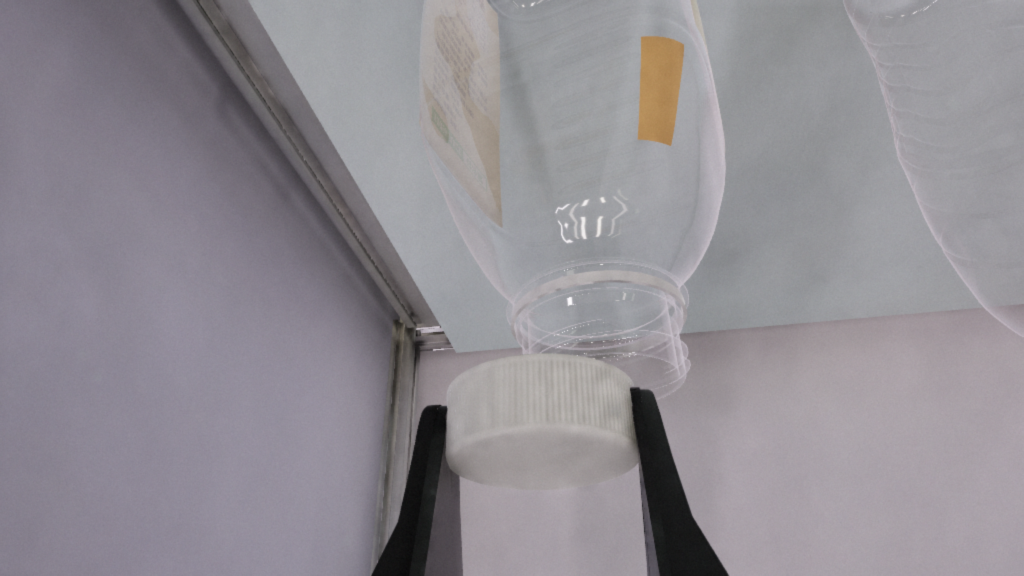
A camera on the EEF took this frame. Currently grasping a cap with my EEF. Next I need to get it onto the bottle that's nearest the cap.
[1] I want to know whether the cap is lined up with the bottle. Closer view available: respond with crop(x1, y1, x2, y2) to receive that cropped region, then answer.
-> crop(210, 26, 760, 576)
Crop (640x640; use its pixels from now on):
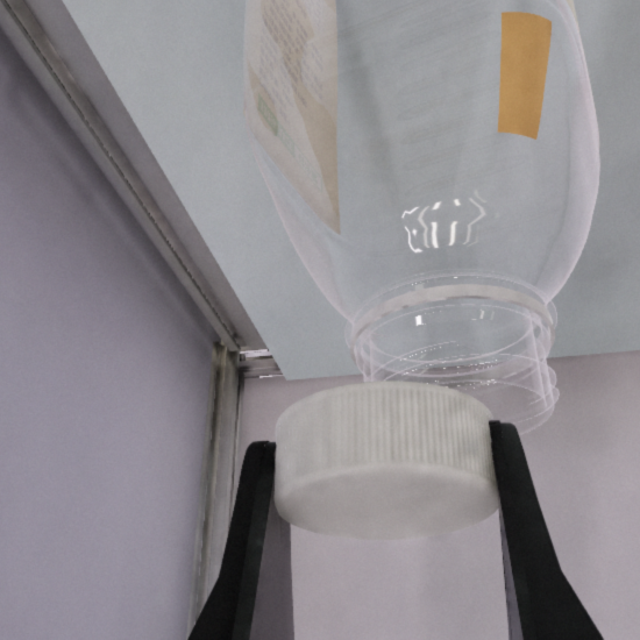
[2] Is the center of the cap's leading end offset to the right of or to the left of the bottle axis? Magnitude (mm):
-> left, 15 mm
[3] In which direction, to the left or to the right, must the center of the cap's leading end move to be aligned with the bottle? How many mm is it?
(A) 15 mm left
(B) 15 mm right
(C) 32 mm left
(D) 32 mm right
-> B
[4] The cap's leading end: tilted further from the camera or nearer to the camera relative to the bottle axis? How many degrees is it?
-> further, 4°
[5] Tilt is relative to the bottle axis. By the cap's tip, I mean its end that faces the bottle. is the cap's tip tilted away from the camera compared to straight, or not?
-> yes
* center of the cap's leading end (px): (384, 430)
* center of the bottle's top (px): (458, 417)
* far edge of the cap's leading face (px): (391, 469)
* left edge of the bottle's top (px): (364, 423)
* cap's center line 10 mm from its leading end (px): (386, 479)
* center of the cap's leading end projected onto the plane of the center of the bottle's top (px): (383, 420)
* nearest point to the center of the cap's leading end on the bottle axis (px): (459, 428)
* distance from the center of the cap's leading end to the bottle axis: 15 mm
